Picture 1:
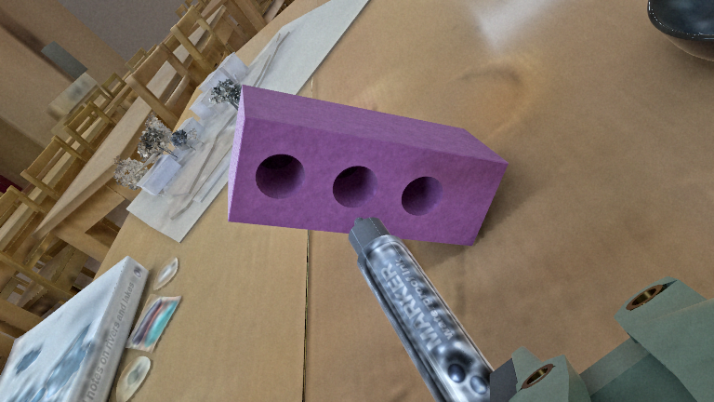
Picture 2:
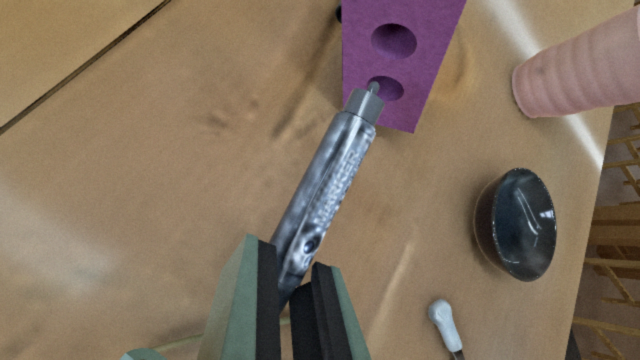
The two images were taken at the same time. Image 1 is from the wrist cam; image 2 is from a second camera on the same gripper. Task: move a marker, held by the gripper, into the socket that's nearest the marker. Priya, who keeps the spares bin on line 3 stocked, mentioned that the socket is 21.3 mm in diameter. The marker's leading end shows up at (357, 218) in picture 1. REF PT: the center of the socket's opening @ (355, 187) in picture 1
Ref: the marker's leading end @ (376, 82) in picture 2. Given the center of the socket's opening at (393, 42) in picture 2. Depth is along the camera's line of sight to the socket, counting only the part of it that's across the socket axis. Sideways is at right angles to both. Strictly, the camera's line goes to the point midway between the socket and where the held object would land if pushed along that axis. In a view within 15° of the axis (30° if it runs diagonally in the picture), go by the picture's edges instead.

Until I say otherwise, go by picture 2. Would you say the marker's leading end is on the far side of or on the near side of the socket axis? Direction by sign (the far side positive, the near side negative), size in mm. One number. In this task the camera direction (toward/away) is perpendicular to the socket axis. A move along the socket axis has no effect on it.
-5.9
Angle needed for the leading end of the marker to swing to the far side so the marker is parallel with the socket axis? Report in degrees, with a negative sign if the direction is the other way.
16
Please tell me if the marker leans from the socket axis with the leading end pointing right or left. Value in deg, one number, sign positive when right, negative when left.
8
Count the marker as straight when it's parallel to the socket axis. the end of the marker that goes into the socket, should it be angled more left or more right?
left
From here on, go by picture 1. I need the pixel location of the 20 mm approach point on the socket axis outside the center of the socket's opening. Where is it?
(366, 208)
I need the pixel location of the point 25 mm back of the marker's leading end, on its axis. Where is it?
(386, 264)
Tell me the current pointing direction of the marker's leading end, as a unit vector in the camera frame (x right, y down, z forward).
[-0.43, -0.64, 0.64]
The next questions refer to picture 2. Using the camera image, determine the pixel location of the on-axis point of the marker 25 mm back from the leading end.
(349, 135)
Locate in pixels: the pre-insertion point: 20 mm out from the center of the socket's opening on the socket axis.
(381, 77)
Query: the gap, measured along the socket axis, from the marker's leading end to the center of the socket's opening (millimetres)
28.0
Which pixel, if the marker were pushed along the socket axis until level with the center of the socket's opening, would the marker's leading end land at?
(393, 31)
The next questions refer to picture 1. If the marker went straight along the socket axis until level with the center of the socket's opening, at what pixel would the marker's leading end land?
(342, 187)
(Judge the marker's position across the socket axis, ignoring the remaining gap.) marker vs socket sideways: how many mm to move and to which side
5.3 mm, right
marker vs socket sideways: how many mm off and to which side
5.3 mm, left
